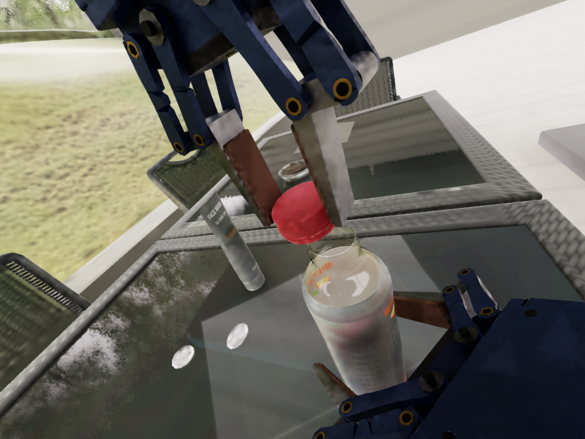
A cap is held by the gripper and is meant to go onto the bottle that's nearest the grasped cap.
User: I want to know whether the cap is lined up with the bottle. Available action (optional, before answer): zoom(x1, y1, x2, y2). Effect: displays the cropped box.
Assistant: zoom(250, 150, 390, 290)
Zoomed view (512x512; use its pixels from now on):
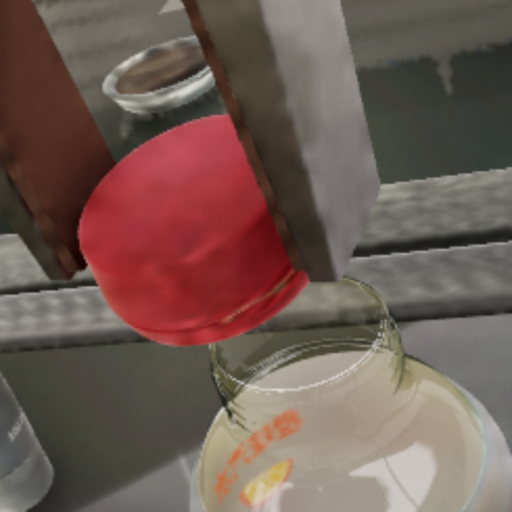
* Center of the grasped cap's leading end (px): (223, 263)
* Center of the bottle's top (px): (296, 329)
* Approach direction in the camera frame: [0.32, 0.80, 0.51]
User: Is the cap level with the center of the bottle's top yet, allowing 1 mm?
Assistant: No
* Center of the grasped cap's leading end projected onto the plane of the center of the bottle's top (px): (239, 310)
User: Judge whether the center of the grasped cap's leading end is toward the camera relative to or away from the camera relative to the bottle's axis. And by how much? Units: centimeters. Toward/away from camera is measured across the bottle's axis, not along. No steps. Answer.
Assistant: 0.99 cm away
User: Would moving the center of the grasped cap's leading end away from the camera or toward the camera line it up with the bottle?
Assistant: Toward
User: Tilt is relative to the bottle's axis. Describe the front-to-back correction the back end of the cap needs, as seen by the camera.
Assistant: Leaning away from the camera
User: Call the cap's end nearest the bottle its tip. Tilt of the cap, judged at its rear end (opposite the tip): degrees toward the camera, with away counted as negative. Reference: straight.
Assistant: 6°
